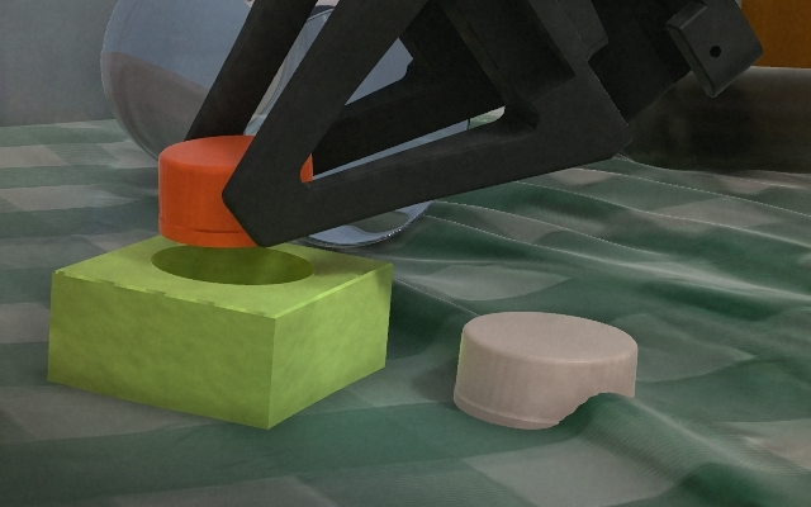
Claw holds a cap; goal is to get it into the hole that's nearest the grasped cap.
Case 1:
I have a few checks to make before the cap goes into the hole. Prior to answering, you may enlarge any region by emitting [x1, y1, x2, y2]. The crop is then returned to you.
[80, 70, 360, 350]
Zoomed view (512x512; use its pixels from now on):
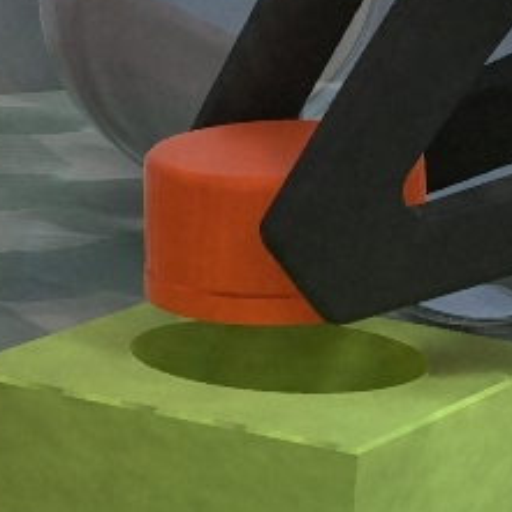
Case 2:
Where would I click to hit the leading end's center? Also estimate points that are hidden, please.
(288, 286)
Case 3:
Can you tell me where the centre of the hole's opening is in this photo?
(280, 354)
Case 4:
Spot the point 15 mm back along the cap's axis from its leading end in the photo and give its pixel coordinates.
(284, 160)
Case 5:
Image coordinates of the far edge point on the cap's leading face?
(290, 251)
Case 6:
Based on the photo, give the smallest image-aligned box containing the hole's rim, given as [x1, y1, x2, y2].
[129, 318, 429, 393]
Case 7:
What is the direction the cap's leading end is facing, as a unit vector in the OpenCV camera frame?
[0.01, 0.96, 0.27]
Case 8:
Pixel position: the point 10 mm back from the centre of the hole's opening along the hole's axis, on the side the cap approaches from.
(285, 270)
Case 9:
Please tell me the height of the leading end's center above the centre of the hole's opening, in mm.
8 mm
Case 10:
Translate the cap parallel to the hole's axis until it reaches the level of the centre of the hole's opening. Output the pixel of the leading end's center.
(284, 355)
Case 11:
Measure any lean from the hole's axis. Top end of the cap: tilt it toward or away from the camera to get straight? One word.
away
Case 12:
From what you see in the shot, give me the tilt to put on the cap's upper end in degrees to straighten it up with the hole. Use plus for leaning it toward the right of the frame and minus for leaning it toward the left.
5.6°
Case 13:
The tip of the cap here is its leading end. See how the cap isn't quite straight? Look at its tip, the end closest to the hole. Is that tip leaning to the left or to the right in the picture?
Right
